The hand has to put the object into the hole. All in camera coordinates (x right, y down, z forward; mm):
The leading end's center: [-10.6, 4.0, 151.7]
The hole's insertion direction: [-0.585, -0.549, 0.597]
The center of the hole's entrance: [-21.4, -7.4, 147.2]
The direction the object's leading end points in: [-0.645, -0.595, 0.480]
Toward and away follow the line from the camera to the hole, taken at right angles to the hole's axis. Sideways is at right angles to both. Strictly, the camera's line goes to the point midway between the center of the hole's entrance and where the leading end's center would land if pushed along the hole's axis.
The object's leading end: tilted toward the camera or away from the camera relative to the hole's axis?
toward
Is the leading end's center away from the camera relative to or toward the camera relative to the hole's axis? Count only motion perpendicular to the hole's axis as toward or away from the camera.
away
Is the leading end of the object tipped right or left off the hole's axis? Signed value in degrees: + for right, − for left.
-1
